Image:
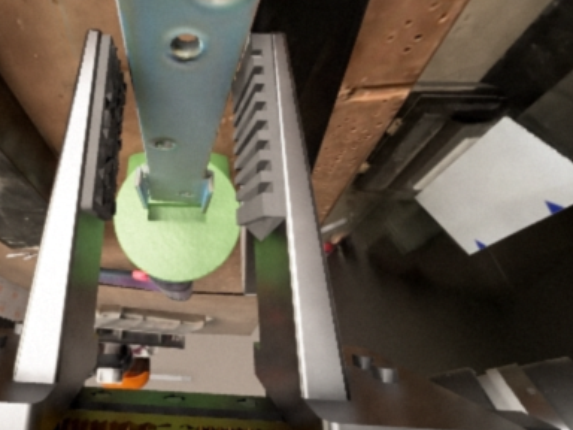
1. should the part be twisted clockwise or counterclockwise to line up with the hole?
counterclockwise
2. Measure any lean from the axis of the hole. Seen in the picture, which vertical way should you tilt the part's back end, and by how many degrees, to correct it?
Down, 2.2°
